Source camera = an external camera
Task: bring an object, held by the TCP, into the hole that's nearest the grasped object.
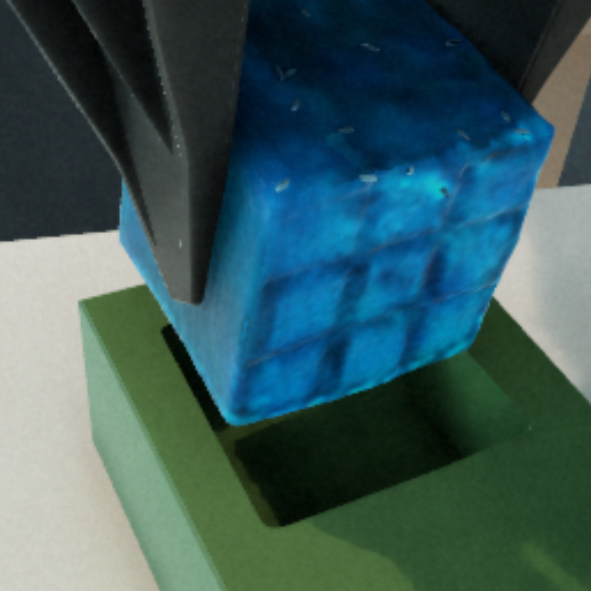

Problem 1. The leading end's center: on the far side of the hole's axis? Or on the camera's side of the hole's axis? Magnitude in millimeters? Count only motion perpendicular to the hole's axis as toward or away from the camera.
Far side, 4.5 mm
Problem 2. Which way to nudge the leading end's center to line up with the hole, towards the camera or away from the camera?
Towards
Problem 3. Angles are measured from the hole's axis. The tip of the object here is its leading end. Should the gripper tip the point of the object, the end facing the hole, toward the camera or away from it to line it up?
Toward the camera
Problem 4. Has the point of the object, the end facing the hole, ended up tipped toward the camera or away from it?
Away from it
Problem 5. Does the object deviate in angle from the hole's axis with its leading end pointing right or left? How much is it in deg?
Left, 5.9 deg
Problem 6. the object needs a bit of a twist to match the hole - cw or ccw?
cw
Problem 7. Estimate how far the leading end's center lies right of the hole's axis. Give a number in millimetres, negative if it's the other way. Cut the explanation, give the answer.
-12.5
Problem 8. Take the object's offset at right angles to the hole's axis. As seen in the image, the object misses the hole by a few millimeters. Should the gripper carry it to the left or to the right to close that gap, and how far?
To the right, 12.5 mm
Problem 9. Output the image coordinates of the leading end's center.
[295, 294]
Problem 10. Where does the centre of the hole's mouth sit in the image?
[340, 378]
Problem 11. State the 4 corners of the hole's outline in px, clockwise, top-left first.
[154, 328], [395, 261], [537, 432], [268, 533]
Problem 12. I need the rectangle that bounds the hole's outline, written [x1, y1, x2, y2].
[154, 261, 537, 533]
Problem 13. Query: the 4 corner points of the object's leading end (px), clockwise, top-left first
[115, 238], [343, 183], [476, 350], [231, 437]
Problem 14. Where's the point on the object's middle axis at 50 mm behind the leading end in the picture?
[339, 110]
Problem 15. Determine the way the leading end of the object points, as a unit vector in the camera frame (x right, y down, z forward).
[-0.18, 0.66, 0.73]
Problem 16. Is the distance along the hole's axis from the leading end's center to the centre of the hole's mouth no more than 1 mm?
No
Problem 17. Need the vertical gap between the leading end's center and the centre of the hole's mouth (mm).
20.4 mm
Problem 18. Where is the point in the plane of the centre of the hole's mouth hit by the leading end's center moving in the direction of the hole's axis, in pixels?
[289, 358]
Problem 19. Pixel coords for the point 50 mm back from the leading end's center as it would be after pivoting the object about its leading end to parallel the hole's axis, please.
[313, 95]
